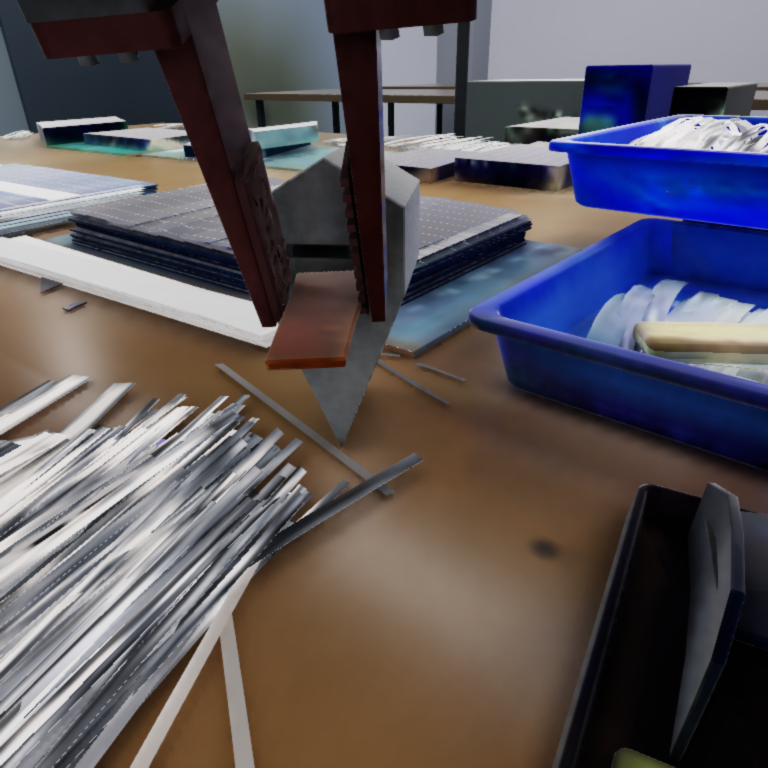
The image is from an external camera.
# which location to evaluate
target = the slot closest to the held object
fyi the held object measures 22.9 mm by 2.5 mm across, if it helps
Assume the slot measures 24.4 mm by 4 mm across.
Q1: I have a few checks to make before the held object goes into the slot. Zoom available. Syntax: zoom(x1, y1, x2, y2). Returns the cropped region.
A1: zoom(180, 210, 410, 440)
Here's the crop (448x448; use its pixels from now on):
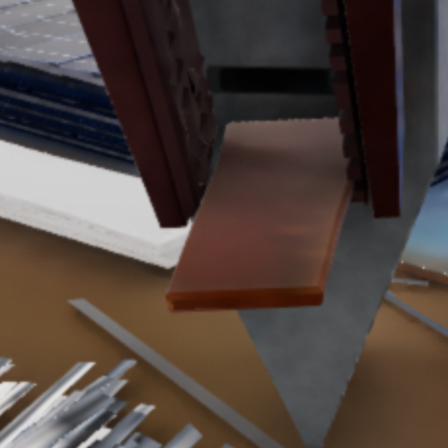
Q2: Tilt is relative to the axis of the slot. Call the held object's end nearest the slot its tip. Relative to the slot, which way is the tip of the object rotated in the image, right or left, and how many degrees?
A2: Left, 7 degrees
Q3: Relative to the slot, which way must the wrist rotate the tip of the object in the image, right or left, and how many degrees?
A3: Right, 7 degrees
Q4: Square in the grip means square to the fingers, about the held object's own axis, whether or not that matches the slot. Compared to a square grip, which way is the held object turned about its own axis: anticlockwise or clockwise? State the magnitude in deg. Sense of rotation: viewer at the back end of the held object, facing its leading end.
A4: clockwise, 1°
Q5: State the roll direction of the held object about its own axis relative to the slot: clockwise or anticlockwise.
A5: anticlockwise
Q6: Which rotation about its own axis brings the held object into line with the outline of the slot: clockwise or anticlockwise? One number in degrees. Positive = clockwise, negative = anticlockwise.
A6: 2
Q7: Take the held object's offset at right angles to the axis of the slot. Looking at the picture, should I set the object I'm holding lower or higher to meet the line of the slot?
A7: higher
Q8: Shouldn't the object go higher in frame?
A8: Yes
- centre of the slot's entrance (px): [289, 80]
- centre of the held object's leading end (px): [296, 125]
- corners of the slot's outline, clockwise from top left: [218, 67], [361, 70], [361, 94], [220, 90]
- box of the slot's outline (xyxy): [218, 67, 361, 94]
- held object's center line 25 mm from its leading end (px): [280, 179]
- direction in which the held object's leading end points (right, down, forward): [0.02, -0.48, 0.88]
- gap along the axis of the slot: 7 mm
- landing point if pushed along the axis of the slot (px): [305, 113]
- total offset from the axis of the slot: 6 mm
